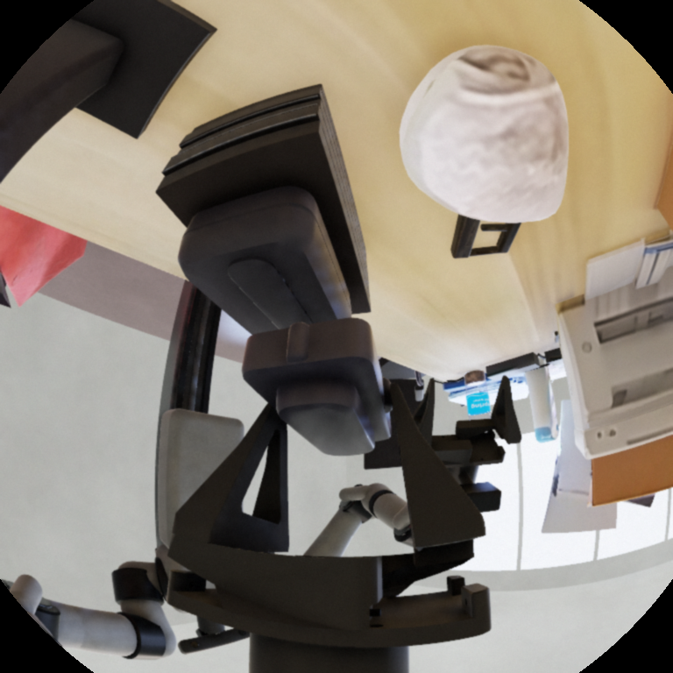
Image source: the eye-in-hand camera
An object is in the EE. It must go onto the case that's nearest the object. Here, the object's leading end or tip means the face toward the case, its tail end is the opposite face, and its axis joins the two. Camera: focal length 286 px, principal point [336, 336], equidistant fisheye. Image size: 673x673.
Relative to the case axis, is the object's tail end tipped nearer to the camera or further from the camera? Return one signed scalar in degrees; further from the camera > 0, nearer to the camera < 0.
-14

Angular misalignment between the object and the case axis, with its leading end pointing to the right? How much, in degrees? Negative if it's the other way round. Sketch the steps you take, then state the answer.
Leading end at [334, 388]
20 mm back along its center line: [334, 426]
If it were straight, that would be at [334, 428]
The difference has a component of 0.8 px to the left
At about 2.11 px/mm, that's 0.8 / 2.11 = 0.4 mm
Its tail end leans asin(0.4 / 20) = 1° that way, so its leading end points to the right
Answer: 1

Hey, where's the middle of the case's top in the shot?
[283, 315]

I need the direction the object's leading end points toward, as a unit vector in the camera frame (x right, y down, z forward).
[-0.02, -0.80, 0.60]

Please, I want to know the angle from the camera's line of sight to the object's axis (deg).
64°

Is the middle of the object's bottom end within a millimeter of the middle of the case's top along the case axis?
No

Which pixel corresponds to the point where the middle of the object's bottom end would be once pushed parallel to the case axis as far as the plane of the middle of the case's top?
[333, 314]
